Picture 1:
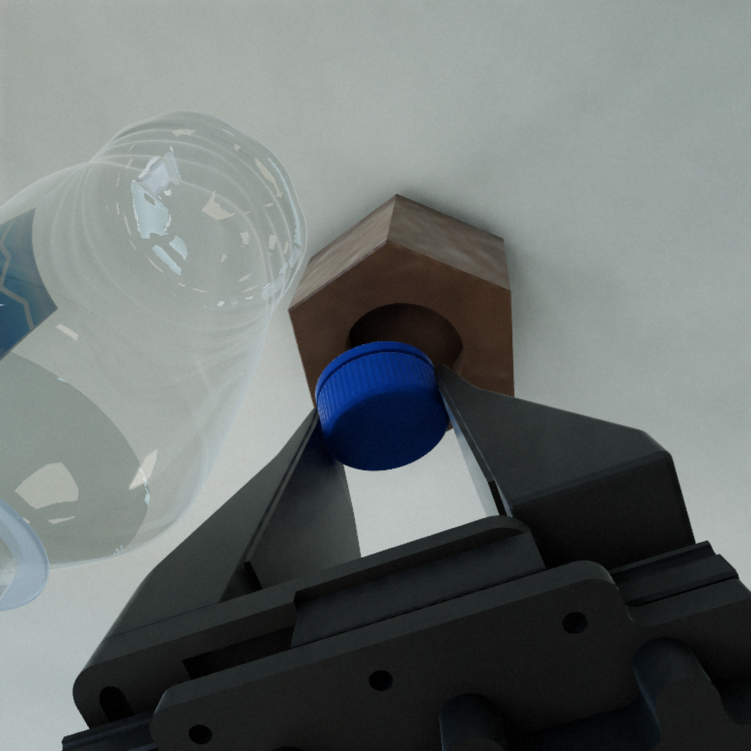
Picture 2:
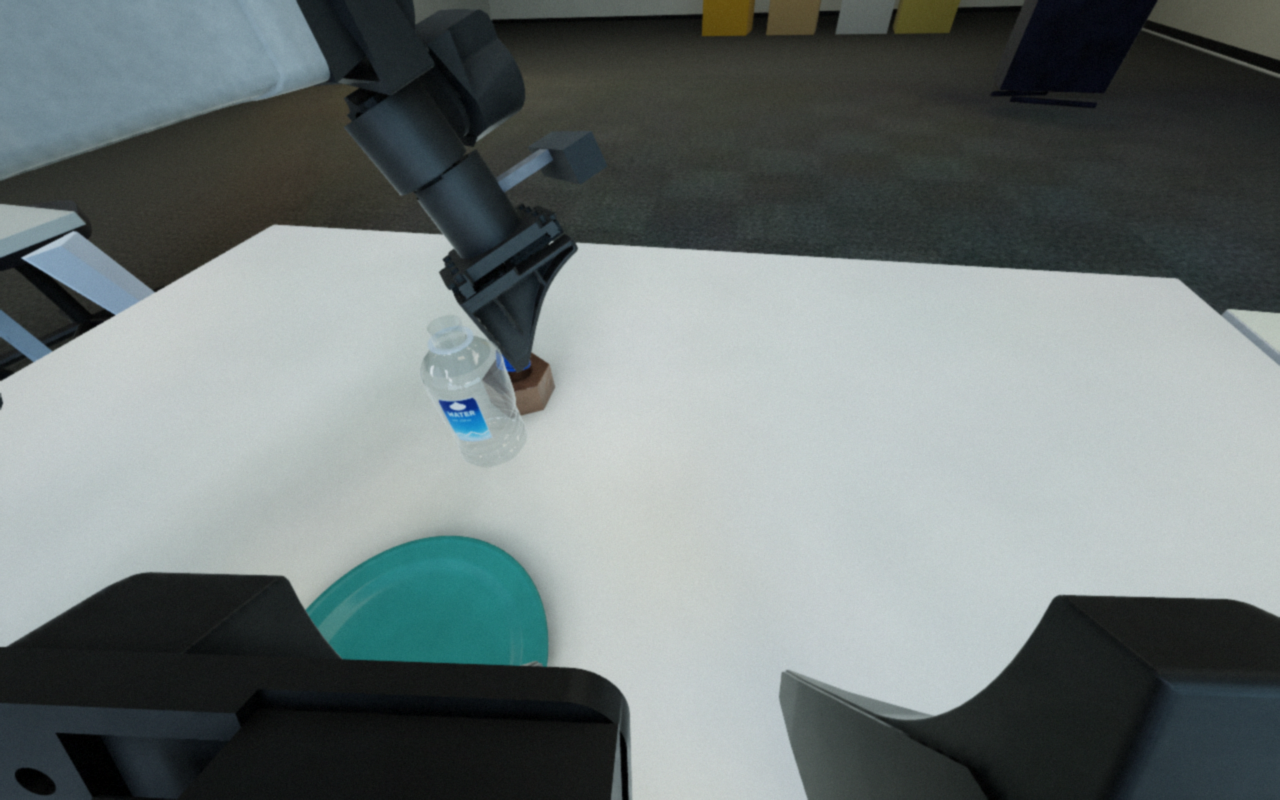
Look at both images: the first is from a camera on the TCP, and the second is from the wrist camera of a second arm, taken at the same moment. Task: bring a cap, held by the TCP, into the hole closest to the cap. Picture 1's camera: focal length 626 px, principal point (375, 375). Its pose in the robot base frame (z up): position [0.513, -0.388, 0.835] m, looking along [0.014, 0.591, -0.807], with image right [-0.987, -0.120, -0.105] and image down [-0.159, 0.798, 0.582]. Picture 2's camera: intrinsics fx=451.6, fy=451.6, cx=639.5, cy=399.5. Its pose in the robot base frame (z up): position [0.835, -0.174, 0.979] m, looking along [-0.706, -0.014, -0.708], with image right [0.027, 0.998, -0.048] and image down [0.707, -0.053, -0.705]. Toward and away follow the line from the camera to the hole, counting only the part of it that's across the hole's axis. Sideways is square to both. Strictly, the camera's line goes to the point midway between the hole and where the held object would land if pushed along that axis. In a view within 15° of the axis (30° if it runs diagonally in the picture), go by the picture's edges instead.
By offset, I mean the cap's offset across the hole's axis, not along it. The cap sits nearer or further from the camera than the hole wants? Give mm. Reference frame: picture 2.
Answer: Nearer, 6.1 mm.
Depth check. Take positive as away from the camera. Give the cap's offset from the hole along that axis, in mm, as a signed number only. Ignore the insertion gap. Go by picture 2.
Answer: -6.1
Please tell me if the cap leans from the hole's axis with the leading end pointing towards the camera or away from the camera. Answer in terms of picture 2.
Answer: towards
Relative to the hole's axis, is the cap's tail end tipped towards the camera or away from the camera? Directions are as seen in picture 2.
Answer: away
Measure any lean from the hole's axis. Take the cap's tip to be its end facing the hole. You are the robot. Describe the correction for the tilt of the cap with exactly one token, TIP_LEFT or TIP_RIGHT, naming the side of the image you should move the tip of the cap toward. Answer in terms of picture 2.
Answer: TIP_RIGHT
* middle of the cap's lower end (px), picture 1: (375, 387)
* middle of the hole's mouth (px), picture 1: (403, 355)
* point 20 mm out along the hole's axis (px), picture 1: (397, 403)
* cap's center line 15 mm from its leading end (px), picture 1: (388, 432)
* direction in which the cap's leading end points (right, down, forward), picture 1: [-0.19, -0.69, 0.70]
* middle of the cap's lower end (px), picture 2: (513, 365)
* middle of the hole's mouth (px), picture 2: (515, 371)
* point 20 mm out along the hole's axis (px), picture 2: (510, 355)
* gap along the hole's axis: 12.7 mm
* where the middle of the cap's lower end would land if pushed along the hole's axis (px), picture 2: (517, 375)
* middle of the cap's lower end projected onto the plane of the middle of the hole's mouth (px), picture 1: (380, 358)
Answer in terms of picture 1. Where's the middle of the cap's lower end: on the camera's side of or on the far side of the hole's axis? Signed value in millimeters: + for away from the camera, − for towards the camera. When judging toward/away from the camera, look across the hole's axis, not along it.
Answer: 1.9
